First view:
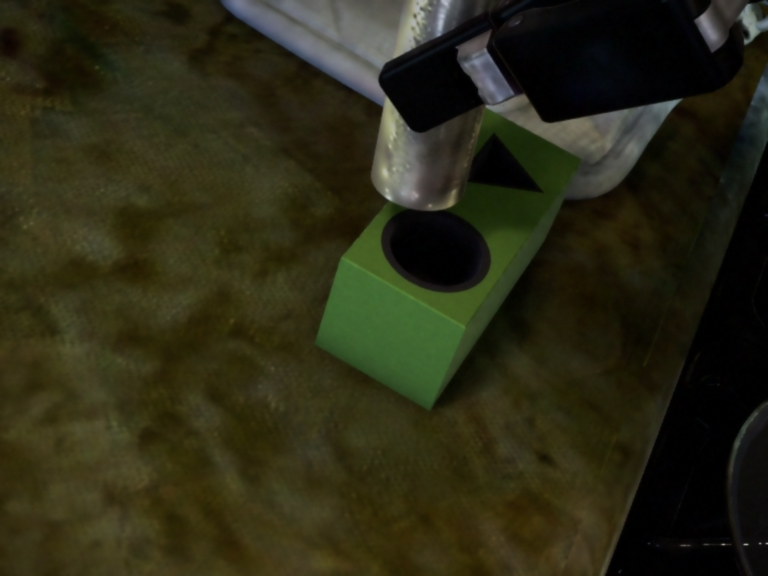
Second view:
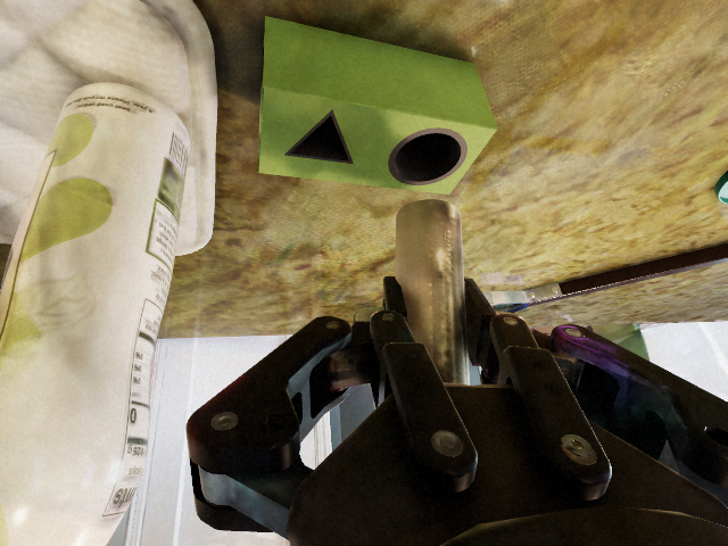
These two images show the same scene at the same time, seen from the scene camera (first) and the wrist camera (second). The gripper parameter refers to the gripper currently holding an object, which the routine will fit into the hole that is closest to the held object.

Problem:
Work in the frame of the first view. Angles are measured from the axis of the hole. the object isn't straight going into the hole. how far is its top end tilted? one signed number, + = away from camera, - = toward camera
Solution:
+8°
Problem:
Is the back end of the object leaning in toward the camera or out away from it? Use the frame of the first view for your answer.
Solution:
away
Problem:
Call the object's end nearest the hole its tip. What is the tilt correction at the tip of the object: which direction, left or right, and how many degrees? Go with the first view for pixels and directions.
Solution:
Left, 6°
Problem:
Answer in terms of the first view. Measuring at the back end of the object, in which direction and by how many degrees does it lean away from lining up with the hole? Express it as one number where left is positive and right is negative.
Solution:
+6°
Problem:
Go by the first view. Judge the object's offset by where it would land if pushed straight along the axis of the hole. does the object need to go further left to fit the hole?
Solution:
no
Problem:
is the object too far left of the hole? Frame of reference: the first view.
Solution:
yes
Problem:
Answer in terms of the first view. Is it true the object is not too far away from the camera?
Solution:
No
